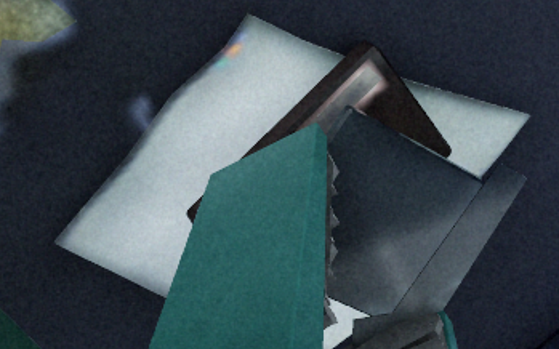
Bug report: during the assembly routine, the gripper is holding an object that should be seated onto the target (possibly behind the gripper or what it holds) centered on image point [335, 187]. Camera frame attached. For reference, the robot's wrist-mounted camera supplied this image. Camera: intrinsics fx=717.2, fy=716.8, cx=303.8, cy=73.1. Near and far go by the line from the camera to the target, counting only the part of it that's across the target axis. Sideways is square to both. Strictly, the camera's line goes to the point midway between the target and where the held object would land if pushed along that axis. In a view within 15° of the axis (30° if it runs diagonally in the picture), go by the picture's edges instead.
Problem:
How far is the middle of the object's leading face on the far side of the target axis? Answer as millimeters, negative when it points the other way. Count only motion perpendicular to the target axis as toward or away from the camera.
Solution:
-0.6
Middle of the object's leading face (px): (365, 215)
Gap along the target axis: 13.3 mm

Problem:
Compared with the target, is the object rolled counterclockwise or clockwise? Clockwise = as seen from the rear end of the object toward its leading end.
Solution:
Counterclockwise

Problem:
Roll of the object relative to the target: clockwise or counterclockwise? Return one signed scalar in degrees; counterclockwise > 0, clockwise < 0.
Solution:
19.0
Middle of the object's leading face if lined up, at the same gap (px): (366, 217)

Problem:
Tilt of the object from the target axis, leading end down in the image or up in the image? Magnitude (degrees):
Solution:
Up, 9.6 deg

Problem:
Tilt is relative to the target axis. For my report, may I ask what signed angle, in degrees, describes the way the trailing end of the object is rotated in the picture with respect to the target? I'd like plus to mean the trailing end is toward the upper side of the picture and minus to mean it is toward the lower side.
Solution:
-9.6°
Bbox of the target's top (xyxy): [191, 44, 456, 315]
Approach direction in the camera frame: [-0.45, -0.34, 0.82]

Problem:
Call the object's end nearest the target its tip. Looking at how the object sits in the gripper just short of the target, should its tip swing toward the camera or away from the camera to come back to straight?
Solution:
Its tip should swing 12.5° toward the camera.

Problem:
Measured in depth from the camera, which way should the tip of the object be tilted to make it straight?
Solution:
Toward the camera
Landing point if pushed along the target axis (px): (334, 185)
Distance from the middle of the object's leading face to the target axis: 0.6 mm
